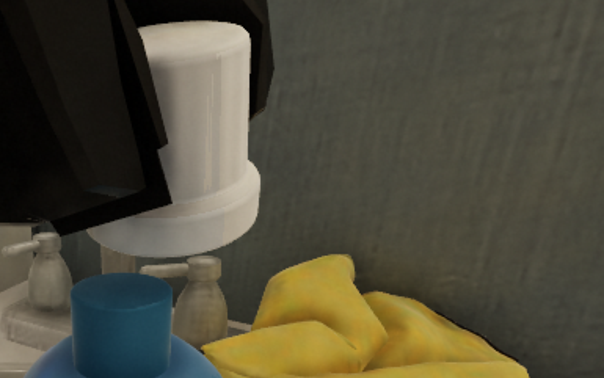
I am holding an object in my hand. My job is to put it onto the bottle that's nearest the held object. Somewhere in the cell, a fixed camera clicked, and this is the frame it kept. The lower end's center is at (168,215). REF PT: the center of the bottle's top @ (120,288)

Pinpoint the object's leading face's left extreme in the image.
(84,221)
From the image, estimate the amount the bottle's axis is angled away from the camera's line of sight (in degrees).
69°
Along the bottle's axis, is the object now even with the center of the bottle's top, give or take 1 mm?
No
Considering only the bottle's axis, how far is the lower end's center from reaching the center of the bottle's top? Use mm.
9.2 mm
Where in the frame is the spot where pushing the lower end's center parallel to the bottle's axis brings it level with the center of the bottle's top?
(166,274)
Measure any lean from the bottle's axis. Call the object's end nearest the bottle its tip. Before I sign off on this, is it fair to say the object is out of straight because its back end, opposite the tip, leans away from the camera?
No
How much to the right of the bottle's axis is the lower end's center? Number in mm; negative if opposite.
6.9
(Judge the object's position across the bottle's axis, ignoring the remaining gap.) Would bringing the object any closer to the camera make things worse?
No
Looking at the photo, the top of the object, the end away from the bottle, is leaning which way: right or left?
left
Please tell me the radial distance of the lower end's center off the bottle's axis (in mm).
9.3 mm
